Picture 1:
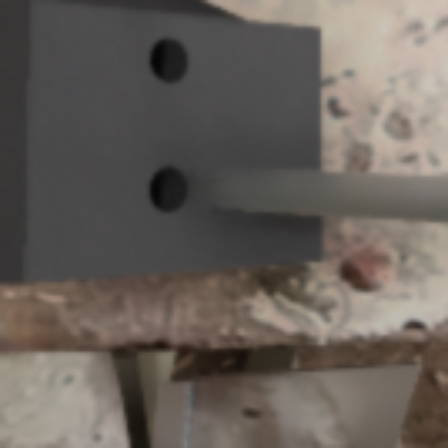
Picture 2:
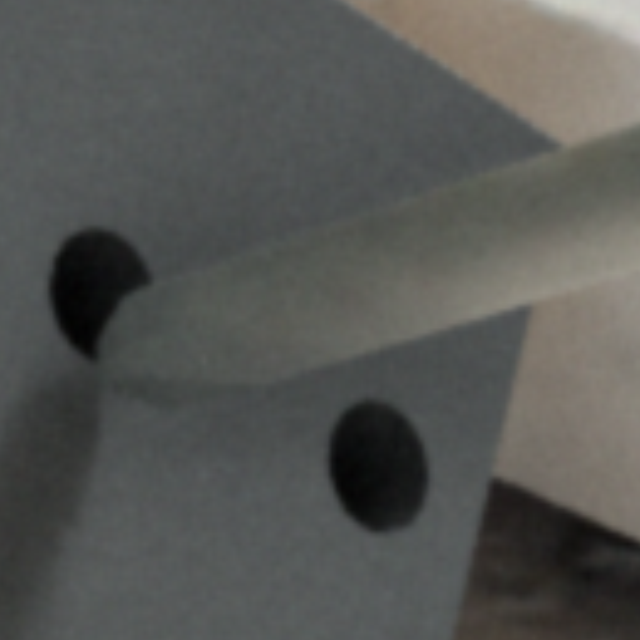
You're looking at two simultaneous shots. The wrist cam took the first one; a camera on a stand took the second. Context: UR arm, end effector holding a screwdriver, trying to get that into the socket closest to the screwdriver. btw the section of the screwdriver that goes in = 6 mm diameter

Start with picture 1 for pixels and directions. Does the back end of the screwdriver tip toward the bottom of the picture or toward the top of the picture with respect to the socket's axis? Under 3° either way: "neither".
down

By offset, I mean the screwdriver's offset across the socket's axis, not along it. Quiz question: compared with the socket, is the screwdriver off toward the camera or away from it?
Away from it
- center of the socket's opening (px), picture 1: [168, 189]
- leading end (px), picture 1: [198, 187]
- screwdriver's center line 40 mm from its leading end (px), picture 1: [401, 197]
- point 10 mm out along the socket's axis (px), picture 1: [215, 186]
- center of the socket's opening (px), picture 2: [102, 296]
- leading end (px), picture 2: [107, 365]
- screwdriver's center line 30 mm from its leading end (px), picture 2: [521, 234]
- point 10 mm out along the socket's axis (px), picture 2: [245, 259]
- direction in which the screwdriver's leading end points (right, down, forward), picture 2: [-0.54, 0.21, 0.82]
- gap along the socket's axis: 2 mm
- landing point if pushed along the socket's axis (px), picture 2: [86, 370]
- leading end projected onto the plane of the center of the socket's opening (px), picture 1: [191, 187]

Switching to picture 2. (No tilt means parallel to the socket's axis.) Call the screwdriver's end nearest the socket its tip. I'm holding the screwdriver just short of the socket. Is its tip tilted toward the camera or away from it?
Away from the camera.

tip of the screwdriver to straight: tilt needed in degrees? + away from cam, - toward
-4°

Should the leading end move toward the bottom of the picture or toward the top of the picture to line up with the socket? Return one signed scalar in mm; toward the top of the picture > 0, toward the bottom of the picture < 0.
3

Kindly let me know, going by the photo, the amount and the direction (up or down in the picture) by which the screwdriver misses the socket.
Down, 3 mm

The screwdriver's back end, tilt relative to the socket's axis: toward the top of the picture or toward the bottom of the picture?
up

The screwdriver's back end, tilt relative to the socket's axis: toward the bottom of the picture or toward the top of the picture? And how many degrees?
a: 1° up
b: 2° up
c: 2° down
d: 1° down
b
